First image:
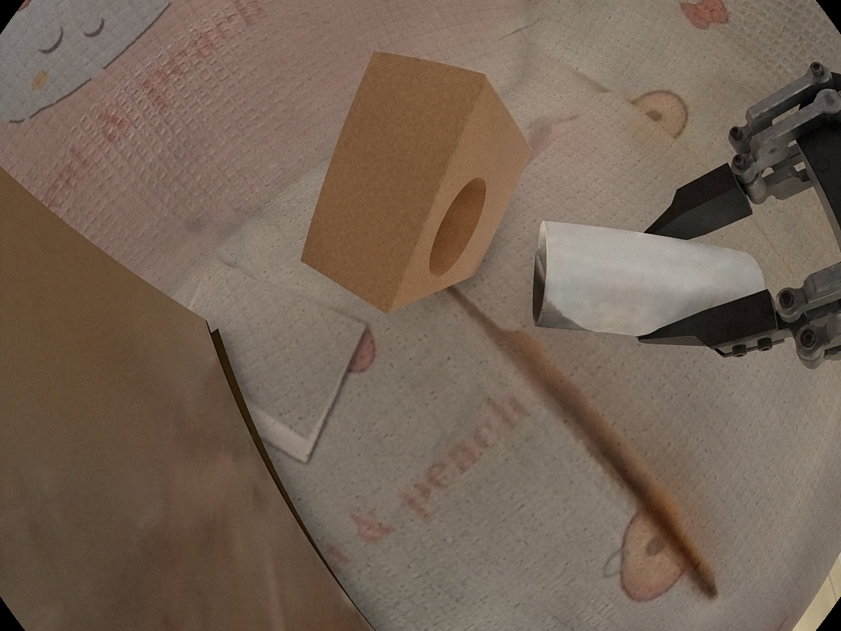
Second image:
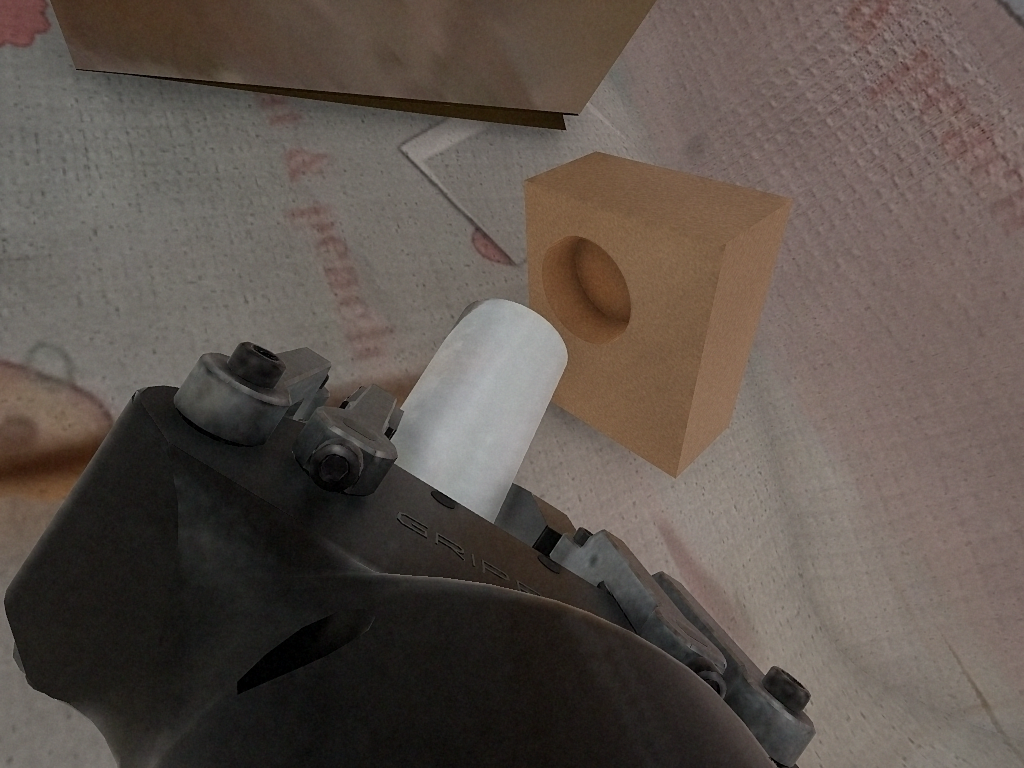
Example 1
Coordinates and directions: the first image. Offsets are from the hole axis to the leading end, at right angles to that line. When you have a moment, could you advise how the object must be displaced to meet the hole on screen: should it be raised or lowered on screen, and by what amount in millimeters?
Raised, 1.5 mm

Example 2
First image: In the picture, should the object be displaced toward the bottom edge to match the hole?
No

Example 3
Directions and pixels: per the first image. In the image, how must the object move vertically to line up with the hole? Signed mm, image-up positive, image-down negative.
+1.5 mm

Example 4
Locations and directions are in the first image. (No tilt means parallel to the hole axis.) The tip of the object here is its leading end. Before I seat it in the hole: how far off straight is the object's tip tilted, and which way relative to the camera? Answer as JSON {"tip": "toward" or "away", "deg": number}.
{"tip": "toward", "deg": 10}

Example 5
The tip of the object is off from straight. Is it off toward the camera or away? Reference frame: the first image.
toward

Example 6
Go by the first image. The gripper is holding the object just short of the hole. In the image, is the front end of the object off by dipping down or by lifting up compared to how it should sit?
down

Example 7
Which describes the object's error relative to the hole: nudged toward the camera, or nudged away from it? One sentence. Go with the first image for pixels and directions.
It's nudged away from the camera.

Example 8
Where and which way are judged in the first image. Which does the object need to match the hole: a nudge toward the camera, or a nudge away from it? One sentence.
It needs a nudge toward the camera.
